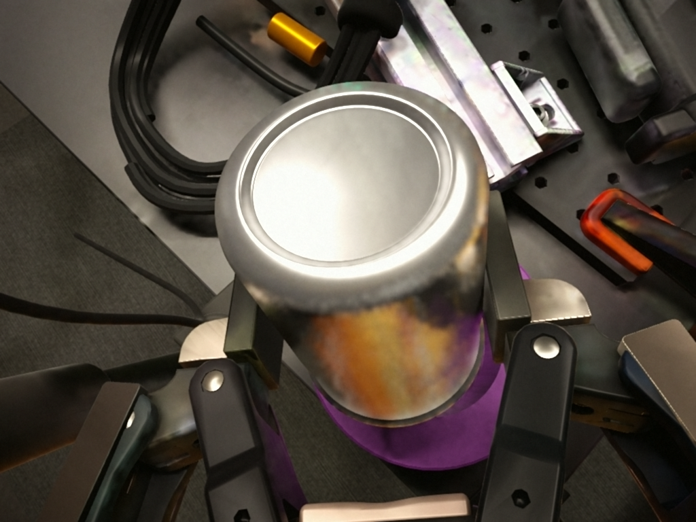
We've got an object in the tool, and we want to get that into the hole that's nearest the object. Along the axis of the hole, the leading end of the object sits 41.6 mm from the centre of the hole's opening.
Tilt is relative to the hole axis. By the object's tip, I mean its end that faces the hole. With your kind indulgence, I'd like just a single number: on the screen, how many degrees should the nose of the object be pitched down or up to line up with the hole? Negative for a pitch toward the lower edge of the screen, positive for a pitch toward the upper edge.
+16°
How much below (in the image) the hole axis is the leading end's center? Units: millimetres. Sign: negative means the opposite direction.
+1.0
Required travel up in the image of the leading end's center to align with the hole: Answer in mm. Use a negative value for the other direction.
+1.0
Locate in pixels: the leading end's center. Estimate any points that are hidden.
(391, 334)
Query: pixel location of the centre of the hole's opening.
(428, 340)
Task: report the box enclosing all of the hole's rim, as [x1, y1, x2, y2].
[355, 267, 503, 417]
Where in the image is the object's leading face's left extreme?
(303, 339)
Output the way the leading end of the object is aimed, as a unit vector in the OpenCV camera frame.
[0.18, 0.47, 0.86]
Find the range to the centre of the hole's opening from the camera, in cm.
21.5 cm
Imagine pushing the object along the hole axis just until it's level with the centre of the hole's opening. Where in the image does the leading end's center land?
(387, 343)
